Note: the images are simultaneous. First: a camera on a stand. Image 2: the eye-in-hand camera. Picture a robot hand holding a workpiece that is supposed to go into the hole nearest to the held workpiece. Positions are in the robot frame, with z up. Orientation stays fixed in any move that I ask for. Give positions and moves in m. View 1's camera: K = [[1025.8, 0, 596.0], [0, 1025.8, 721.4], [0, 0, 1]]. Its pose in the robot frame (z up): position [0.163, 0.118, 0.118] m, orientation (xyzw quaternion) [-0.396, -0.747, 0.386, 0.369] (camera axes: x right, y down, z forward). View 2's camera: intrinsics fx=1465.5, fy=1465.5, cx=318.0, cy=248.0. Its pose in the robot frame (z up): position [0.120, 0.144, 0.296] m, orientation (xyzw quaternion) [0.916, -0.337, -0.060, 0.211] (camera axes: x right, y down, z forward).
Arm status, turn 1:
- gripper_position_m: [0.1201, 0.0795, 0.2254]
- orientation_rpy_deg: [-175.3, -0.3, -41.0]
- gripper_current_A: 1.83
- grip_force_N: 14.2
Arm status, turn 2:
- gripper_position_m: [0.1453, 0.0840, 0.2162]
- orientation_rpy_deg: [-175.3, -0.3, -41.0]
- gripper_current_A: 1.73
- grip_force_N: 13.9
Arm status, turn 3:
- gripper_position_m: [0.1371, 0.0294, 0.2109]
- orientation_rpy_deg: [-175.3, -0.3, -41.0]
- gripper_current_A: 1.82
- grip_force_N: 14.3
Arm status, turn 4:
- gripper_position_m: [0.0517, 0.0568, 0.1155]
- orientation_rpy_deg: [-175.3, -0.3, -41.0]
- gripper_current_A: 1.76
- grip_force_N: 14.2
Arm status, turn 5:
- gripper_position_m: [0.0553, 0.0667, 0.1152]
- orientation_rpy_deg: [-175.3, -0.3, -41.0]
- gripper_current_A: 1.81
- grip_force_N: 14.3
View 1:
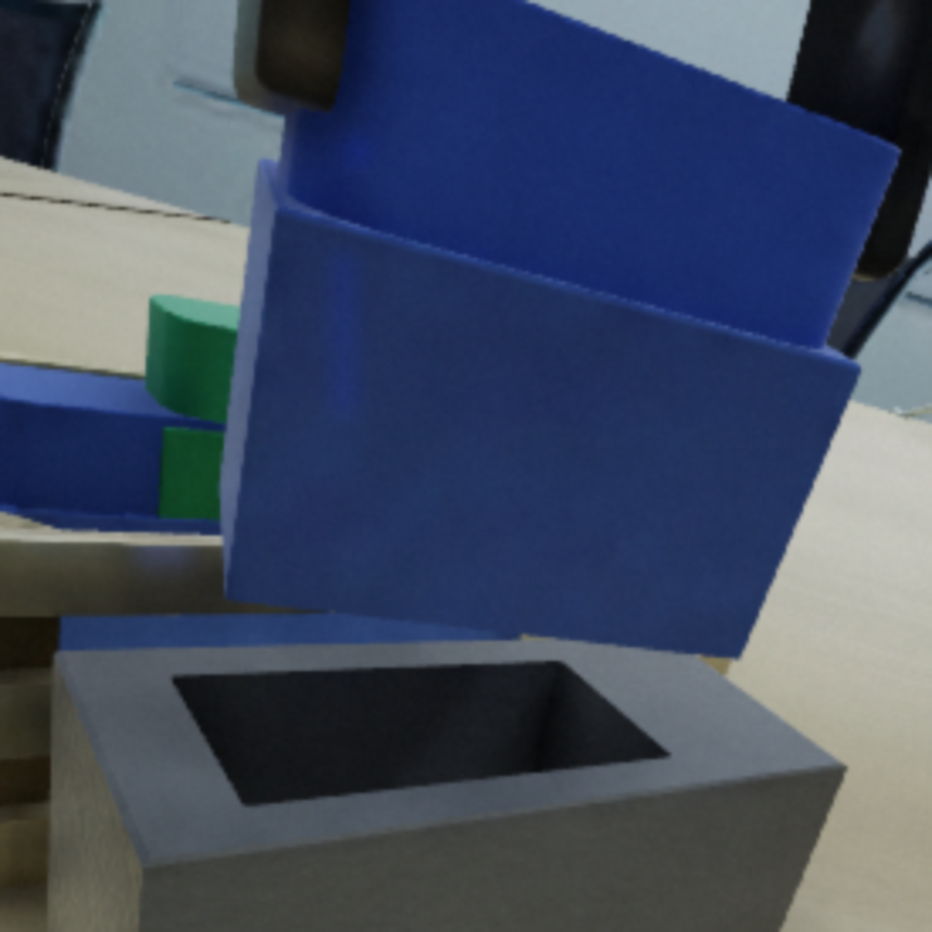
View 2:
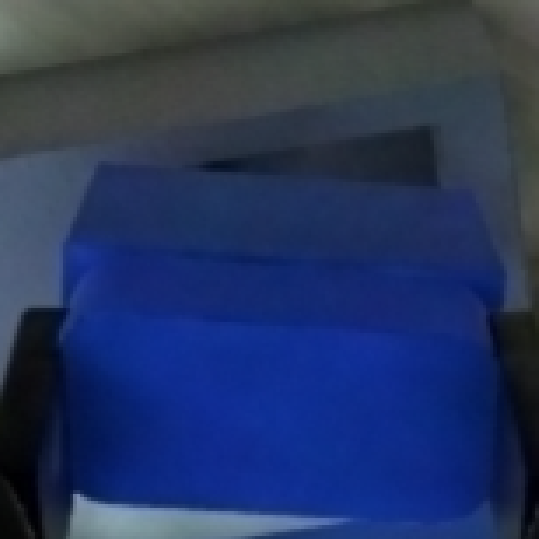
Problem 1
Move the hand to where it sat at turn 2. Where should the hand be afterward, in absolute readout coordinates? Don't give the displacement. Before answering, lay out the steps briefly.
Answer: Now at [0.0553, 0.0667, 0.1152]
Move by [0.0900, 0.0173, 0.1010]
x: 0.0553 + 0.0900 = 0.1453
y: 0.0667 + 0.0173 = 0.0840
z: 0.1152 + 0.1010 = 0.2162
Answer: [0.1453, 0.0840, 0.2162]
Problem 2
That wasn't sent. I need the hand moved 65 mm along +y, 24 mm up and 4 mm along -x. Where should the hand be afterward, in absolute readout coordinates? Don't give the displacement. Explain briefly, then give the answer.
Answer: Now at [0.0553, 0.0667, 0.1152]
Move by [-0.0040, 0.0650, 0.0240]
x: 0.0553 - 0.0040 = 0.0513
y: 0.0667 + 0.0650 = 0.1317
z: 0.1152 + 0.0240 = 0.1392
Answer: [0.0513, 0.1317, 0.1392]
